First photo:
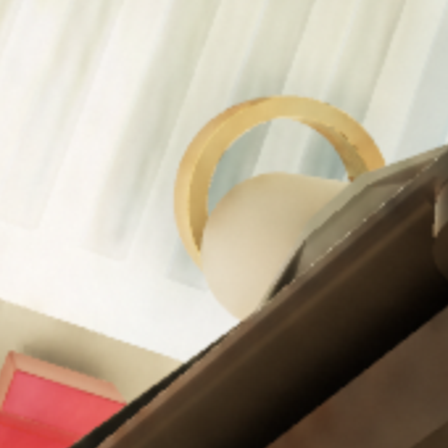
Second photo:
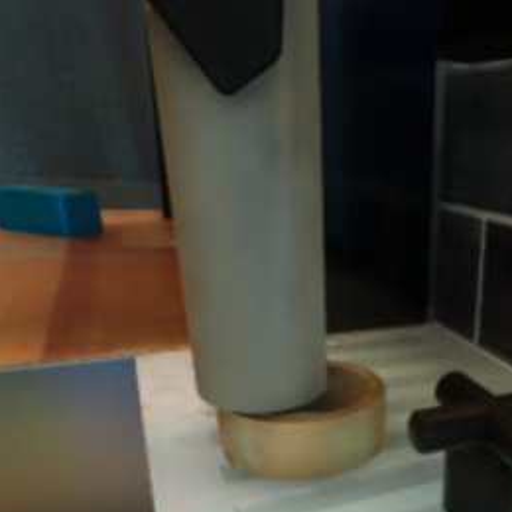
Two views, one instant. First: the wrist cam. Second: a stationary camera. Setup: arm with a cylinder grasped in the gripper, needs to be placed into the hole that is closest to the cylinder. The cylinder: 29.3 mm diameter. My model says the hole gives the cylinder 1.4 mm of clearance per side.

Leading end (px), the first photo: (276, 250)
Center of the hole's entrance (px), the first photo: (292, 203)
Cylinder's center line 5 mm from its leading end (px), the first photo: (284, 253)
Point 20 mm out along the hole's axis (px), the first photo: (322, 211)
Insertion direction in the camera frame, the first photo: [-0.23, 0.03, 0.97]
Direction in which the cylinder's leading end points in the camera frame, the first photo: [-0.26, 0.03, 0.97]
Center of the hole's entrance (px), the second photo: (303, 386)
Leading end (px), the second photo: (264, 386)
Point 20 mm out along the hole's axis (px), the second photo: (298, 308)
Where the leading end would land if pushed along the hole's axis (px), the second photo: (264, 392)
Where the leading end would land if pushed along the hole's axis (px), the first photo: (274, 249)
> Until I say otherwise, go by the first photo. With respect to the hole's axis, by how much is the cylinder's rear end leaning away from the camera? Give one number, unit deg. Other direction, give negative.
2
